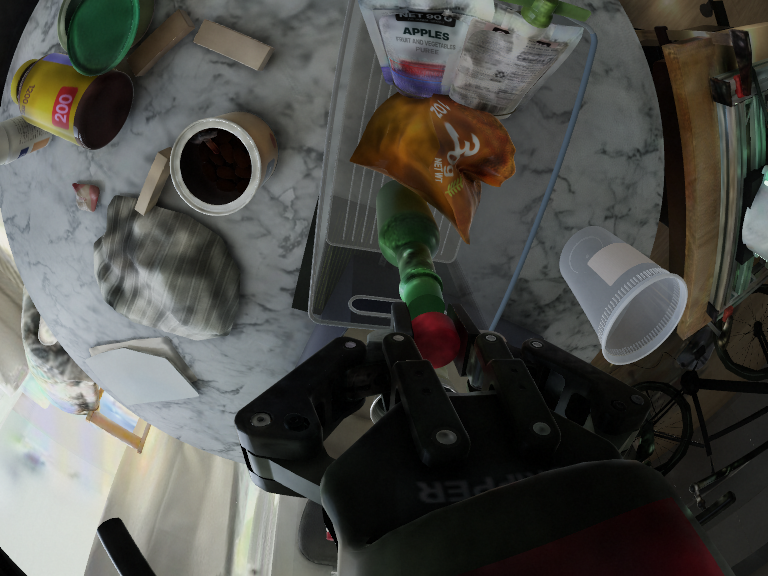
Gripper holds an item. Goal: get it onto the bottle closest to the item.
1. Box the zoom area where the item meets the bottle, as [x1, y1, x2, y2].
[360, 230, 490, 360]
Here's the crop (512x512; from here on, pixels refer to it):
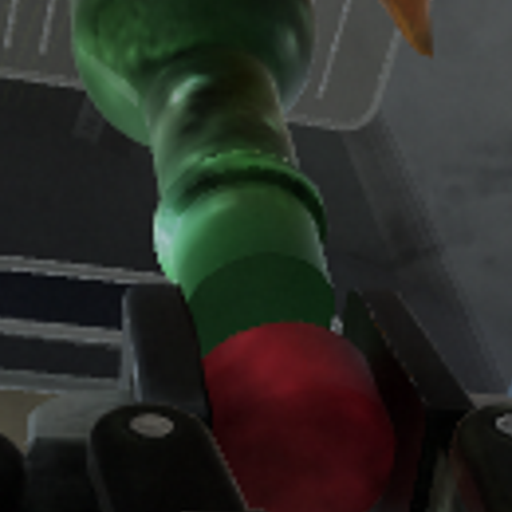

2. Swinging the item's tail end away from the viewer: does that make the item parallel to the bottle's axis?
Yes

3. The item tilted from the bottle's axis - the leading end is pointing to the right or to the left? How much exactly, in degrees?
3° left

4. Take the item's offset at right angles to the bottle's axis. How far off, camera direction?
5 mm too close to the camera.
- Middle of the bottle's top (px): (260, 315)
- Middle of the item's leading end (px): (276, 404)
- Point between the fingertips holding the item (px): (255, 352)
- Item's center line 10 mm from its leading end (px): (291, 453)
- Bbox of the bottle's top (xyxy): [183, 253, 335, 373]
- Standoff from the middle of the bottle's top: 2.3 cm
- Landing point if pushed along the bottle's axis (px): (251, 290)
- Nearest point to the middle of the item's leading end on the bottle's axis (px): (286, 430)
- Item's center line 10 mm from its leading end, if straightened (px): (289, 461)
